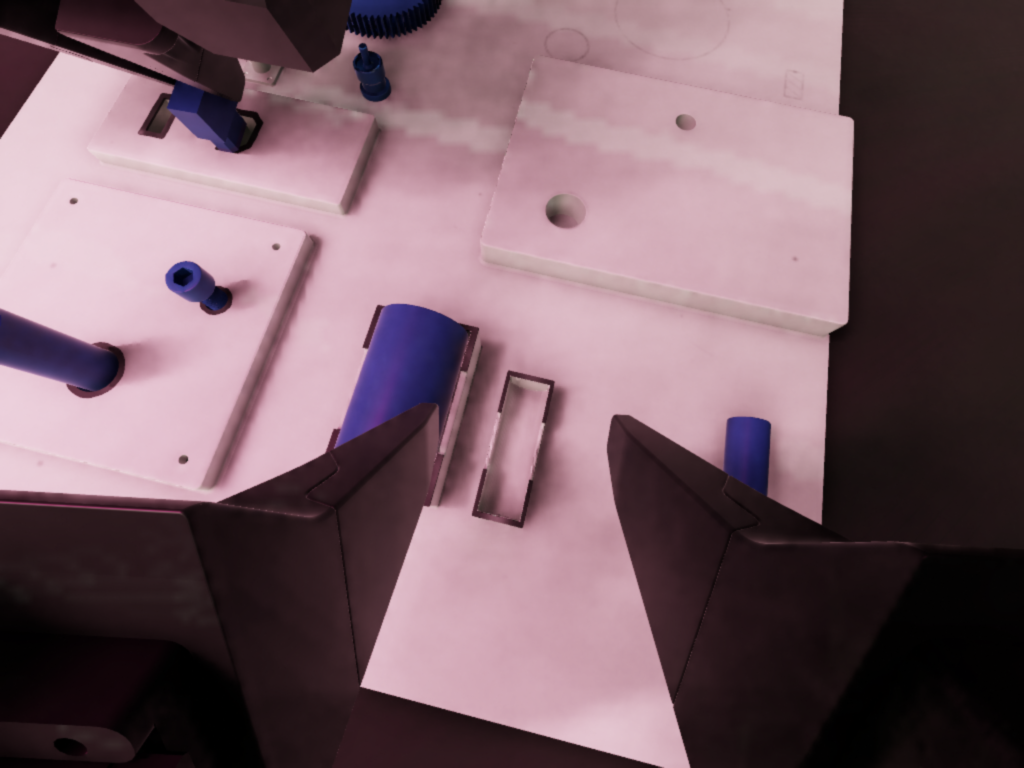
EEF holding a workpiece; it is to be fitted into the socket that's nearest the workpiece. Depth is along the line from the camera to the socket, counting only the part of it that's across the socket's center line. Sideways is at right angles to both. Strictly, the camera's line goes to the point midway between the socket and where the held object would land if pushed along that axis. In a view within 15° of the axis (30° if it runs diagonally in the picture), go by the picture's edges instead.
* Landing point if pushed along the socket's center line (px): (237, 139)
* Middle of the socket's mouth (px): (241, 131)
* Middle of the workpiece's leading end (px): (234, 135)
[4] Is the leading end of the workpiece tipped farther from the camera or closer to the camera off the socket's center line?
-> Farther
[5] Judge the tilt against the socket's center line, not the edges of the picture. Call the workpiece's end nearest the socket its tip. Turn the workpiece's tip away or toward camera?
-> toward
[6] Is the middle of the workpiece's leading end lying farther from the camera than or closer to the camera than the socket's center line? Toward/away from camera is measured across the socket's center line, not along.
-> Closer
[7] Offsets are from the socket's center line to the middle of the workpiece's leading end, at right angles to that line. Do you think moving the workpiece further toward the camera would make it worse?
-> Yes
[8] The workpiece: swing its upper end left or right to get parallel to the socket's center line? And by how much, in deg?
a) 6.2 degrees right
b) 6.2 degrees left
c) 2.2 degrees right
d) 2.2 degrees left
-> a
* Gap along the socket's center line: 2.1 mm
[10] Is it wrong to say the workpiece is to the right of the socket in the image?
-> Yes
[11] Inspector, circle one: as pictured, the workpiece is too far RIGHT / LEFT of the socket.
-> Left
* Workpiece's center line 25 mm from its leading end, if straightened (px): (196, 83)
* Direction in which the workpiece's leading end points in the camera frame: [0.02, 0.15, 0.99]
